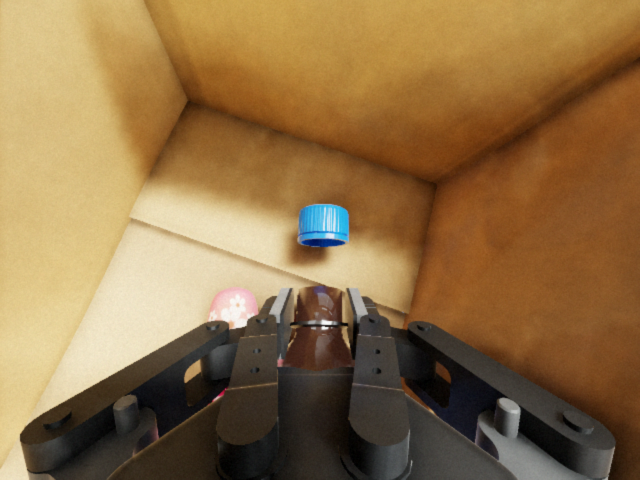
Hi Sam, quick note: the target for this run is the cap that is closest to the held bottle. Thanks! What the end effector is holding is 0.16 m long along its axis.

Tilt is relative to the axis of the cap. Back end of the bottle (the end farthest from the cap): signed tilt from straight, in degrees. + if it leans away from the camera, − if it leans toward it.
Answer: -12°
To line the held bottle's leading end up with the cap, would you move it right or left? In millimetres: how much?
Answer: 1.7 mm right
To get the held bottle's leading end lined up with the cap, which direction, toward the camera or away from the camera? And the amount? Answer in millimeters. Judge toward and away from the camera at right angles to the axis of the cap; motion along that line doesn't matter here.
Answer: Hard to tell from this view: probably between 12.0 mm toward and 2.0 mm away. I'd look again from closer, or from another side.
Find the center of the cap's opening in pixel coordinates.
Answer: [323, 242]
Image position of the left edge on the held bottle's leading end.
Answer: [297, 290]
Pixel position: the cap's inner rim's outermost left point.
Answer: [301, 242]
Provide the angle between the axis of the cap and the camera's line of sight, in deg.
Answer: 80
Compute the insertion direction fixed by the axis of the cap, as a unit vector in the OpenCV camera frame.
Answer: [0.01, -0.98, 0.19]
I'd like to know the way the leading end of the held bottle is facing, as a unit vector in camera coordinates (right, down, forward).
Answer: [0.01, -0.92, 0.40]
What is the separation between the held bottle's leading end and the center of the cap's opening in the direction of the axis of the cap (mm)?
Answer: 27.8
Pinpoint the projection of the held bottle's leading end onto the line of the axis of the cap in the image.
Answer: [322, 291]
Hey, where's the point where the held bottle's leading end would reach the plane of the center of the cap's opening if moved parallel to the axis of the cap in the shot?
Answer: [320, 243]
